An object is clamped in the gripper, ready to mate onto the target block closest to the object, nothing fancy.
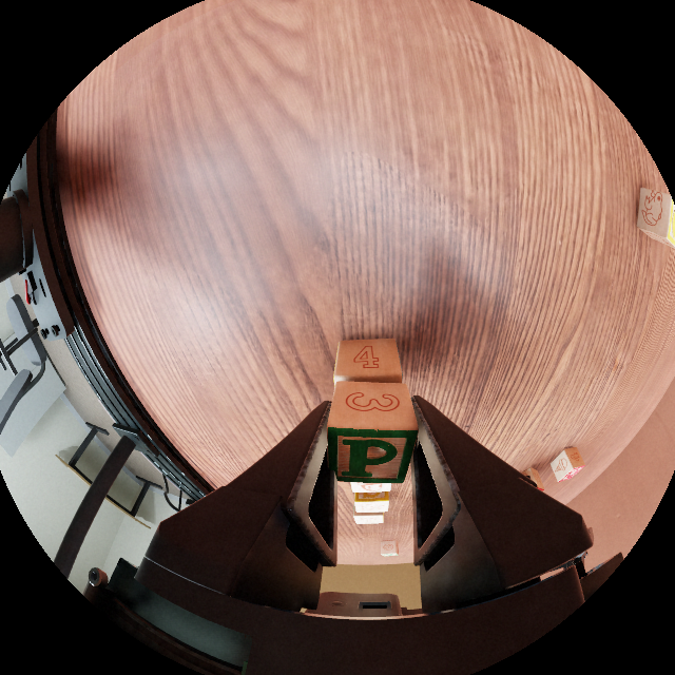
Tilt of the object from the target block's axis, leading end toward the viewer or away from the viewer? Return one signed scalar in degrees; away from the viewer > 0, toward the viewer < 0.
10.8
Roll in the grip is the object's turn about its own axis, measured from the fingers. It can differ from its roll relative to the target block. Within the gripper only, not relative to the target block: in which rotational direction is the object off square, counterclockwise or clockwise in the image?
Clockwise
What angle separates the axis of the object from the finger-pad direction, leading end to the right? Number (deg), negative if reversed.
0.0
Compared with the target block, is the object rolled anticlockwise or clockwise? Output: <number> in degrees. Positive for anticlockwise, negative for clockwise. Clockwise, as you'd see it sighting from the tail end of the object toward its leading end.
-5.3
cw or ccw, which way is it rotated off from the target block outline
cw
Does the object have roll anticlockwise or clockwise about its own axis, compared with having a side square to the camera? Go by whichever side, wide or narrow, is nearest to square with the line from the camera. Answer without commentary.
clockwise
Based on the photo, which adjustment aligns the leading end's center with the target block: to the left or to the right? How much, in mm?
0 mm
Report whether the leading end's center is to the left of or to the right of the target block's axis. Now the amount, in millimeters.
0 mm
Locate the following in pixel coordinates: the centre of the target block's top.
(368, 400)
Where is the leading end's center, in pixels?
(369, 409)
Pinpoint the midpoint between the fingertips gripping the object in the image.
(370, 413)
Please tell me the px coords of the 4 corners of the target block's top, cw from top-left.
(332, 377), (403, 374), (399, 420), (339, 421)
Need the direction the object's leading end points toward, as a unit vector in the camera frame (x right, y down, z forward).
[0.10, -0.36, 0.93]
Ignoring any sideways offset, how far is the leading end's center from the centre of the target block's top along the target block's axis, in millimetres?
5 mm
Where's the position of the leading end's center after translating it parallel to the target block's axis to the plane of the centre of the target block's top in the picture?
(369, 401)
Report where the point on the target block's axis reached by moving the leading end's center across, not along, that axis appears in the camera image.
(369, 409)
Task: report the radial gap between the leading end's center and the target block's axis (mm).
0 mm
